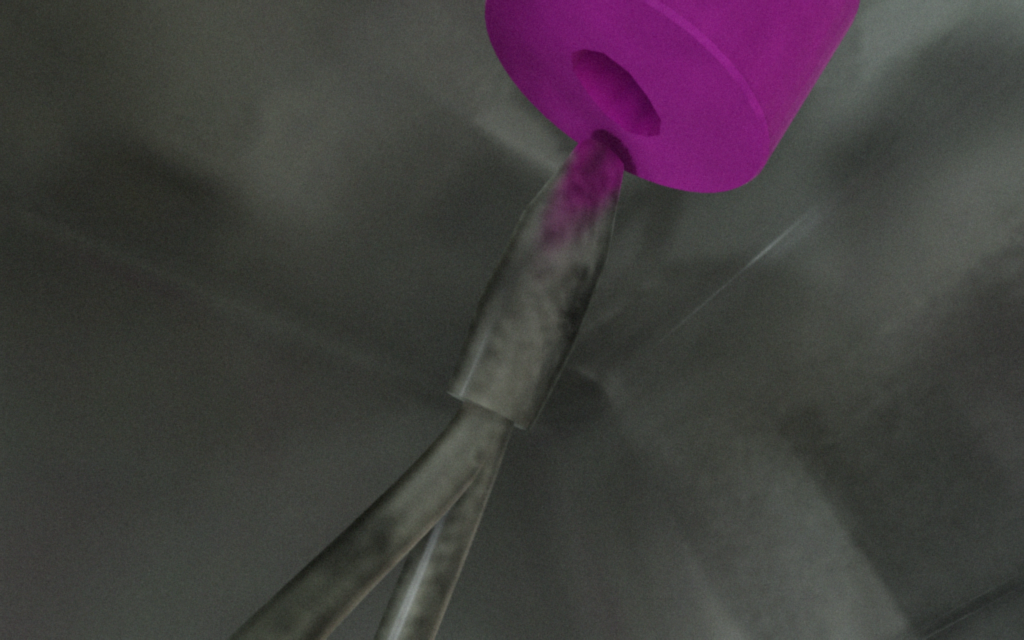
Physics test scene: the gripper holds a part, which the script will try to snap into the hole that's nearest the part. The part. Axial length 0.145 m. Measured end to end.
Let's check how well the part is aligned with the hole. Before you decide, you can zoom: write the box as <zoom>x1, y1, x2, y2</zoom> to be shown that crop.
<zoom>250, 0, 770, 520</zoom>
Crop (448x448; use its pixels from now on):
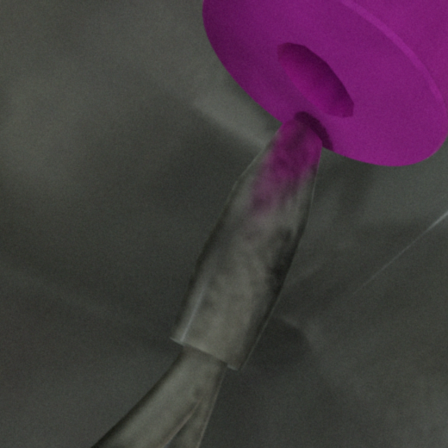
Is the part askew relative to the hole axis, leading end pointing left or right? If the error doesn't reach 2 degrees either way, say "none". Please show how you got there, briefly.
Leading end at [303, 133]
30 mm back along its center line: [220, 324]
If it were straight, that would be at [188, 308]
The difference has a component of 34.6 px right
At about 7.37 px/mm, that's 34.6 / 7.37 = 4.7 mm
Its rear end leans asin(4.7 / 30) = 9° that way, so its leading end points left
So: left
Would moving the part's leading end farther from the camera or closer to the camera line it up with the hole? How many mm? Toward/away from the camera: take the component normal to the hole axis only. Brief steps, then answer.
Leading end at [303, 133], hole at [315, 82]
Gap along the axis ≈ 2.9 mm
Pushed straight in, it lands at [314, 117]
Its miss has a component of 30.4 px farther from the camera
Scale that way ≈ 3.26 px/mm
Offset = 30.4 / 3.26 = 9.3 mm
So: 9.3 mm closer
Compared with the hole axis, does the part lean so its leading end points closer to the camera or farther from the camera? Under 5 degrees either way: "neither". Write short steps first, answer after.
If it were straight, the part would be seen about 67° from end-on
It's seen about 65° from end-on
Its rear end leans 67 - 65 = 2° closer to the camera, so its leading end points farther from the camera
So: neither
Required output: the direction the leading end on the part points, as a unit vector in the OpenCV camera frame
[0.40, -0.90, 0.19]
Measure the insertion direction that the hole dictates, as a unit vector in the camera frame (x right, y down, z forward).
[0.54, -0.83, 0.15]
